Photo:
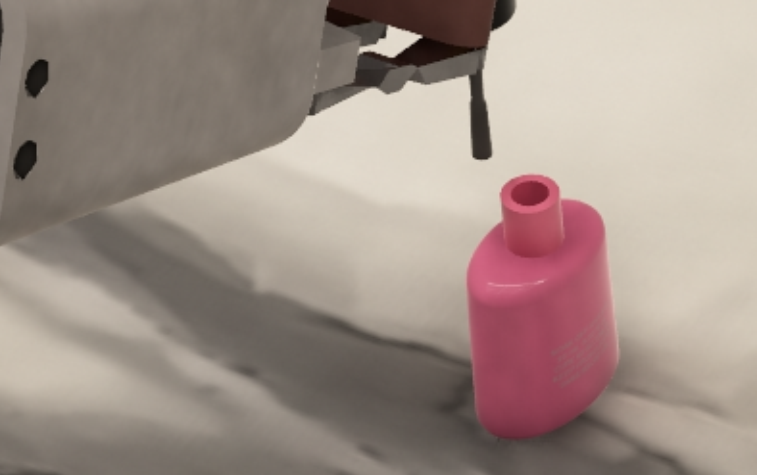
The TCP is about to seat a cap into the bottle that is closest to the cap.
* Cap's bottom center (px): [482, 153]
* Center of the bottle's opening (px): [529, 193]
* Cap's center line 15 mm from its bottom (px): [476, 89]
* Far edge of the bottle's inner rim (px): [528, 181]
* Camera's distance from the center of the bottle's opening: 72.3 cm
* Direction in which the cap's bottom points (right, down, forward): [0.08, 0.79, 0.61]
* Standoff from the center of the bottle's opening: 7.7 mm
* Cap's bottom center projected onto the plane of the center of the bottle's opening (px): [485, 185]
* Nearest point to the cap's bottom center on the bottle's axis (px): [526, 161]
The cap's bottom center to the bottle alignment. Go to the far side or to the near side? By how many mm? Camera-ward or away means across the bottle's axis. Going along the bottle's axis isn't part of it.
Near side, 3.6 mm
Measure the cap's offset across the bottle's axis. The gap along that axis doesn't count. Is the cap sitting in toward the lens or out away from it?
out
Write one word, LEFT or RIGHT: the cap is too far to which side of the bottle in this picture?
LEFT
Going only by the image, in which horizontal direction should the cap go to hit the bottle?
Rightward
